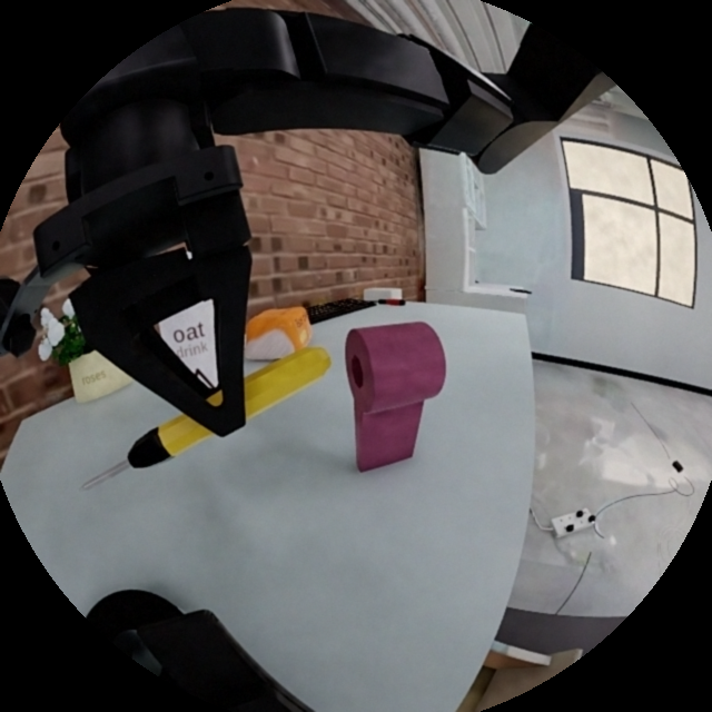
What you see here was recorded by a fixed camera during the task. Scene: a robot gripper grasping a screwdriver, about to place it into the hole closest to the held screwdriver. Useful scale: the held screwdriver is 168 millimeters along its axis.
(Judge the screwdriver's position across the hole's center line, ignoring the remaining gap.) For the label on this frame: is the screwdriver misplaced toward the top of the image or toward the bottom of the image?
Top
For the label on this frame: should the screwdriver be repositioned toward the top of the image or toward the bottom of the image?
Bottom
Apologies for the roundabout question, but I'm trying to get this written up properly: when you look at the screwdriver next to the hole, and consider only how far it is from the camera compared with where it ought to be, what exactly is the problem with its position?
It's too close to the camera
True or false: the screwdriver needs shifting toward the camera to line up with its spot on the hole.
False
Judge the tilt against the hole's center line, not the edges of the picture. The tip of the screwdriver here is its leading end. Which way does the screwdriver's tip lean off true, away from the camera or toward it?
Away
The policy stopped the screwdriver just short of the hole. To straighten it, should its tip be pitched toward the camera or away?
Its tip should be pitched toward the camera.
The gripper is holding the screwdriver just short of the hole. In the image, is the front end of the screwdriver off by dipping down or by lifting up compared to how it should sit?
up
